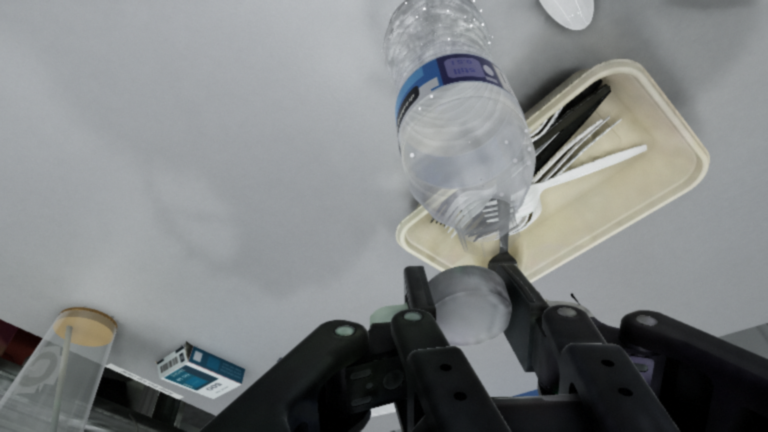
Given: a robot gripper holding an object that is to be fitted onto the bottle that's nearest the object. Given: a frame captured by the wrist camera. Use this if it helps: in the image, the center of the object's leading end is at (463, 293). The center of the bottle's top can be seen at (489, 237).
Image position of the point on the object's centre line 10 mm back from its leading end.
(468, 316)

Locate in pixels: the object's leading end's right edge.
(504, 284)

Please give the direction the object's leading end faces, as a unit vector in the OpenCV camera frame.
[-0.04, -0.63, 0.78]

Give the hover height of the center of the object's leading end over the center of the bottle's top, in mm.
25 mm

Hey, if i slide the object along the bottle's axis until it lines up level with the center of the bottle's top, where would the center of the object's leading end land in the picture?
(452, 241)

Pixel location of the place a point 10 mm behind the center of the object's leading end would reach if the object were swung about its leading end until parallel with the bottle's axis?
(467, 317)

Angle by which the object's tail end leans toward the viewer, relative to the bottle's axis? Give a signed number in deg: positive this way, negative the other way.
5

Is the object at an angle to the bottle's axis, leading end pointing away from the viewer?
Yes

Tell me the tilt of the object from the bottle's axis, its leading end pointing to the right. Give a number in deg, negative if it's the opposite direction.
-1
